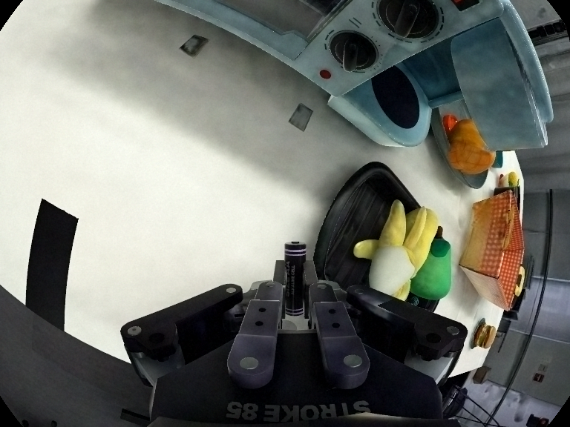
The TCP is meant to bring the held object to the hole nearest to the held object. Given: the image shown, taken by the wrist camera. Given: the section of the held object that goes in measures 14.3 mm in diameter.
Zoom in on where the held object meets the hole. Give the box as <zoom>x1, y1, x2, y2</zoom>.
<zoom>250, 230, 360, 340</zoom>
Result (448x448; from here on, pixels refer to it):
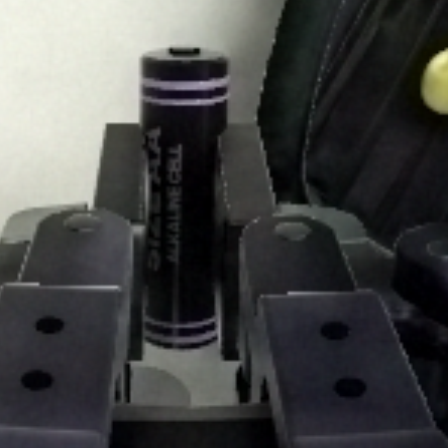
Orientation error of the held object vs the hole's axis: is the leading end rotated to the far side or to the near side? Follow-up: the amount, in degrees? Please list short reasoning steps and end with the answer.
If it were straight, the held object would be seen about 56° from end-on
It's seen about 64° from end-on
Its rear end leans 64 - 56 = 8° to the far side, so its leading end points to the near side
Answer: near side, 8 degrees
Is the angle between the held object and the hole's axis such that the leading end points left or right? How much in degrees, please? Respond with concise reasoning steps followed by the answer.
Leading end at (180, 333)
50 mm back along its center line: (183, 49)
If it were straight, that would be at (248, 67)
The difference has a component of 69.0 px left
At about 6.44 px/mm, that's 69.0 / 6.44 = 10.7 mm
Its rear end leans asin(10.7 / 50) = 12° that way, so its leading end points right
Answer: right, 12 degrees
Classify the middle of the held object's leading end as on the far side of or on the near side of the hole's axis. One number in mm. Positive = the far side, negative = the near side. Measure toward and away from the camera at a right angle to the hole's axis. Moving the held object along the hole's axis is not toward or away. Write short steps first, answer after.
Leading end at (180, 333), hole at (147, 392)
Gap along the axis ≈ 10.3 mm
Pushed straight in, it lands at (167, 379)
Its miss has a component of 17.6 px to the far side
Scale that way ≈ 3.39 px/mm
Offset = 17.6 / 3.39 = 5.2 mm
Answer: 5.2
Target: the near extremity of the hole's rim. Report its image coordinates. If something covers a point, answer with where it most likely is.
(139, 418)
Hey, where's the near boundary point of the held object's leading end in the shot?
(174, 352)
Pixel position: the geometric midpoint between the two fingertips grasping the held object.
(181, 183)
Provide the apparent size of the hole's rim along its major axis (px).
89 px
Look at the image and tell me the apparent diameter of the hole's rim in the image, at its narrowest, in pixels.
52 px
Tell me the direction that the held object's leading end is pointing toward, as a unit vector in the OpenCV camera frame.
[0.00, 1.00, 0.03]
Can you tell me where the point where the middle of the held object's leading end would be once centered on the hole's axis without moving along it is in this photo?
(159, 346)
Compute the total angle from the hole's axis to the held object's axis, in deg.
15 degrees
